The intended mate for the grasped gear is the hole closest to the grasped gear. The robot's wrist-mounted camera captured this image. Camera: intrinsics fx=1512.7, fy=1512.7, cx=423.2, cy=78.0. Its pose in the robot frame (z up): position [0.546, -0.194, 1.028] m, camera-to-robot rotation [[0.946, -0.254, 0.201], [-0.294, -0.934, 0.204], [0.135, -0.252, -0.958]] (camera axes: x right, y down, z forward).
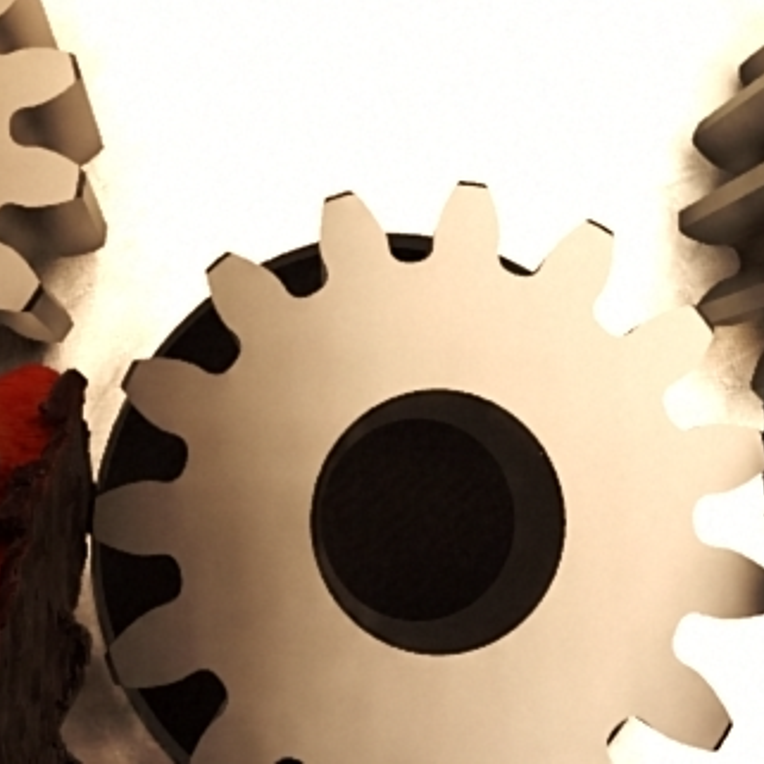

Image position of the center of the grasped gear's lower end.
[417, 518]
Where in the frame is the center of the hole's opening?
[393, 527]
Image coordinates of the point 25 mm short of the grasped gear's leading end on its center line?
[438, 519]
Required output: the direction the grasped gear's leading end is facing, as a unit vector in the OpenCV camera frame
[-0.05, 0.28, 0.96]
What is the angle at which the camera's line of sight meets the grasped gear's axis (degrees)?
3 deg
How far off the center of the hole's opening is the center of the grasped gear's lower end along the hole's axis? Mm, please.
Hard to tell when looking along the axis: roughly 2 to 17 mm. A side view would settle it.
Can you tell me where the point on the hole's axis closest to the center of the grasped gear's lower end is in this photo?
[415, 533]
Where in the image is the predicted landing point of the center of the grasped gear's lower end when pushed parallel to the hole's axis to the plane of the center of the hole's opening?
[395, 513]
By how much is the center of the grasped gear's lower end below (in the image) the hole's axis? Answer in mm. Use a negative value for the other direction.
-1.1
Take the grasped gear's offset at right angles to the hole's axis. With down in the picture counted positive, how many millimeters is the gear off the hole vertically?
-1.1 mm
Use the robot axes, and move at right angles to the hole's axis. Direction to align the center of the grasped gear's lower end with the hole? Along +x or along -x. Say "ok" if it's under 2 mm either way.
ok
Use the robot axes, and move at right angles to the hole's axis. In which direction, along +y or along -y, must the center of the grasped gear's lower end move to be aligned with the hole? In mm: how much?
-y, 1.0 mm
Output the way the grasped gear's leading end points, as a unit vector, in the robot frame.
[0.07, -0.05, -1.00]
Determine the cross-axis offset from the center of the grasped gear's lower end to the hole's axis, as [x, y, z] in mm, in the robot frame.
[-0.5, -1.0, 0.0]
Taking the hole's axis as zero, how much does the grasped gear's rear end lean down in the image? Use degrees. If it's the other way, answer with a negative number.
-1
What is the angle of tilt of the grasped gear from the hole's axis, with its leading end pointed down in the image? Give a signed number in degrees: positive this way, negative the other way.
1
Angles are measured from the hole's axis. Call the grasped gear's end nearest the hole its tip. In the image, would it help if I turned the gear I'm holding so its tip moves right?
No
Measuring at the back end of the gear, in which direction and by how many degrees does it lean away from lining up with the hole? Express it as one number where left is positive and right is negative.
+5°
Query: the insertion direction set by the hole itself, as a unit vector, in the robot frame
[0.00, 0.00, -1.00]
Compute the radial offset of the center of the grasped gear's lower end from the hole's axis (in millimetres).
1.1 mm
